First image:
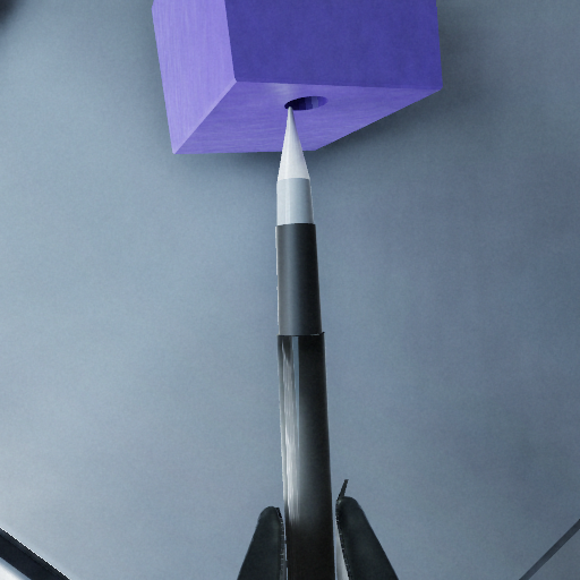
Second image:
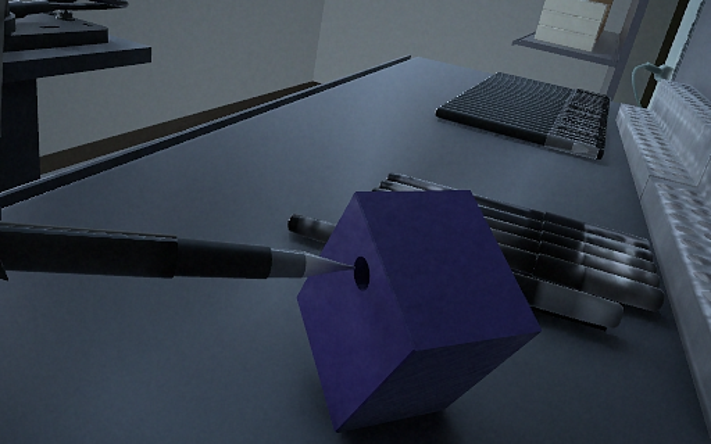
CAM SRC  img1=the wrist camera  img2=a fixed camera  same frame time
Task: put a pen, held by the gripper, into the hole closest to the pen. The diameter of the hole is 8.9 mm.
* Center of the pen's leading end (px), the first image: (290, 107)
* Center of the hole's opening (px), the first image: (306, 103)
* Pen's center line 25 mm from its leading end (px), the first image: (295, 230)
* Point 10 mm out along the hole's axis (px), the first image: (311, 154)
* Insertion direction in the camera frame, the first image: [-0.12, -0.99, -0.12]
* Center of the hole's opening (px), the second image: (361, 273)
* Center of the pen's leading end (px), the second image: (354, 267)
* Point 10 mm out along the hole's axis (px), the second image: (325, 276)
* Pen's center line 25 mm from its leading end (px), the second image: (262, 262)
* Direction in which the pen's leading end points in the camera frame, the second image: [0.89, 0.09, 0.44]
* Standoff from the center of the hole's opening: 0.3 mm
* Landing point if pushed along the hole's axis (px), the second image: (356, 267)
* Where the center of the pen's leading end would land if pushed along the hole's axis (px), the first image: (290, 106)

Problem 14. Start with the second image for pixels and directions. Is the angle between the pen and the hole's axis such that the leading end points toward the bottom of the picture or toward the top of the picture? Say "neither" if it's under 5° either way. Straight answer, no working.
Down

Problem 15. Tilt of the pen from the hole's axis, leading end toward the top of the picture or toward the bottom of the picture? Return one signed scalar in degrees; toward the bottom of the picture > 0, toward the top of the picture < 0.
7

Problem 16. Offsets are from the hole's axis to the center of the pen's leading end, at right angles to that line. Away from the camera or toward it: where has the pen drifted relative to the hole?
Away from it
